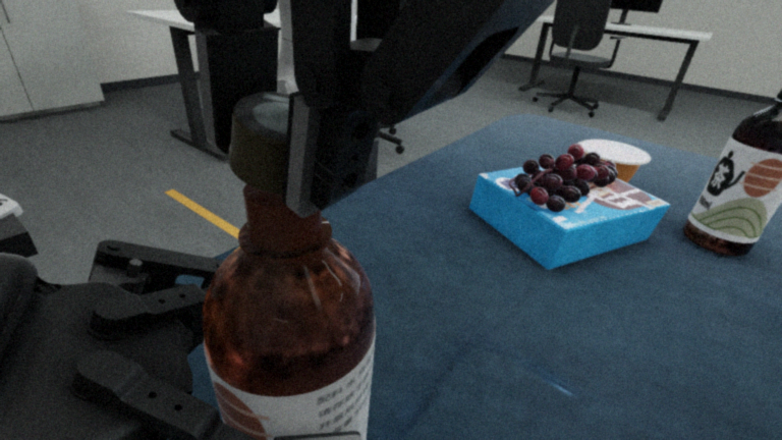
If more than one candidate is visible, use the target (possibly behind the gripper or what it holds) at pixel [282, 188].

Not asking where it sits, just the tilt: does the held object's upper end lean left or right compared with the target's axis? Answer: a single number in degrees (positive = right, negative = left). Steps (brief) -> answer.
Leading end at (280, 164)
10 mm back along its center line: (283, 137)
If it were straight, that would be at (277, 134)
The difference has a component of 5.3 px right
At about 3.37 px/mm, that's 5.3 / 3.37 = 1.6 mm
Its upper end leans asin(1.6 / 10) = 9° that way, so its leading end points left
Answer: 9
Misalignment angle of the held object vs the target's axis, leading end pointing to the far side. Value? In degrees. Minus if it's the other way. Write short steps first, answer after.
If it were straight, the held object would be seen about 67° from end-on
It's seen about 55° from end-on
Its upper end leans 67 - 55 = 12° to the near side, so its leading end points to the far side
Answer: 12
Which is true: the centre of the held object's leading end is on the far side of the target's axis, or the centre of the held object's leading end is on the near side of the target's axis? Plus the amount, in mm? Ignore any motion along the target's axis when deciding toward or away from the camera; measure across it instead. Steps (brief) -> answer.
Leading end at (280, 164), target at (282, 188)
Gap along the axis ≈ 8.5 mm
Pushed straight on, it lands at (282, 188)
Its miss has a component of 0.5 px to the far side
Scale that way ≈ 1.36 px/mm
Offset = 0.5 / 1.36 = 0.4 mm
Answer: far side, 0.4 mm
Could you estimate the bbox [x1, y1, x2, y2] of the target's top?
[242, 172, 320, 207]
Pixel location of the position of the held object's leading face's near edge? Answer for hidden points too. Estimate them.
(281, 194)
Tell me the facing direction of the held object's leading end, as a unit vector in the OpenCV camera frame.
[-0.27, 0.73, 0.62]
